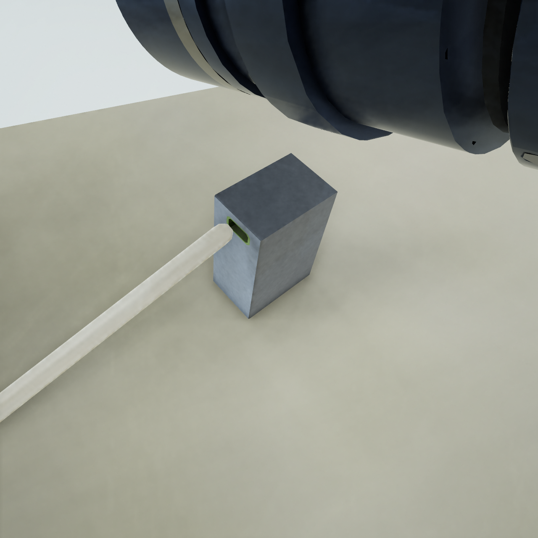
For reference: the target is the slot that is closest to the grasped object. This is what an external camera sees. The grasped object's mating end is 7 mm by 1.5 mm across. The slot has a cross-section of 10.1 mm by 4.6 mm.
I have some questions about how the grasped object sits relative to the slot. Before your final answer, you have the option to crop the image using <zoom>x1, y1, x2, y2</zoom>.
<zoom>140, 140, 290, 290</zoom>
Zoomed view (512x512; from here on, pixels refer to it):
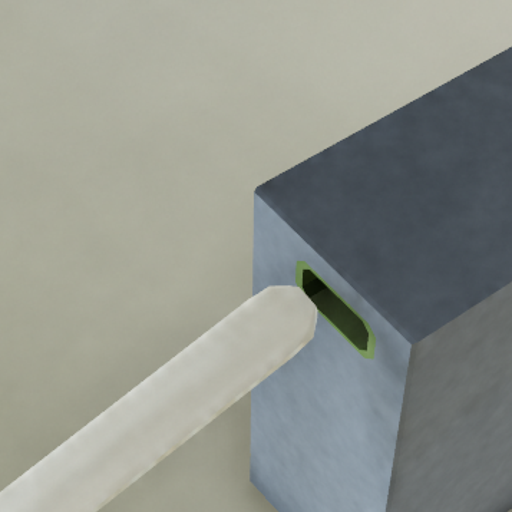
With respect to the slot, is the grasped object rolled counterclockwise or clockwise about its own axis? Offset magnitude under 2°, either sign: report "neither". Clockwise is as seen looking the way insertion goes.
Clockwise
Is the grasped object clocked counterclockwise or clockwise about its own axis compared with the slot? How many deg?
Clockwise, 4.9°
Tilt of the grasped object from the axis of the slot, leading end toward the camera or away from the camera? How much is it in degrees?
Toward, 15.9°
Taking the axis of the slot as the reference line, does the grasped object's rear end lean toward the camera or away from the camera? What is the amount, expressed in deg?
Away, 15.9°
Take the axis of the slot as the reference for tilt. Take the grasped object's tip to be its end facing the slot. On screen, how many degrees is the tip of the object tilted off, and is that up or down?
6.7°, up
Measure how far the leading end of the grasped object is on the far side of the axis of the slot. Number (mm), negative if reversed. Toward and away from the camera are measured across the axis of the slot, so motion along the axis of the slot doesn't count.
-5
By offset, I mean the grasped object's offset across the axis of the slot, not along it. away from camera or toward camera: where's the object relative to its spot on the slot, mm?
toward camera, 5 mm
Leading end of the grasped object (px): (307, 298)
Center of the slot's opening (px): (334, 309)
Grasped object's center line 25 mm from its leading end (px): (95, 464)
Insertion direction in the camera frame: [0.74, -0.51, 0.44]
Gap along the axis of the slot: 4 mm
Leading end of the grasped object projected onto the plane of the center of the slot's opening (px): (343, 277)
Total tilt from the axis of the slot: 17.2°
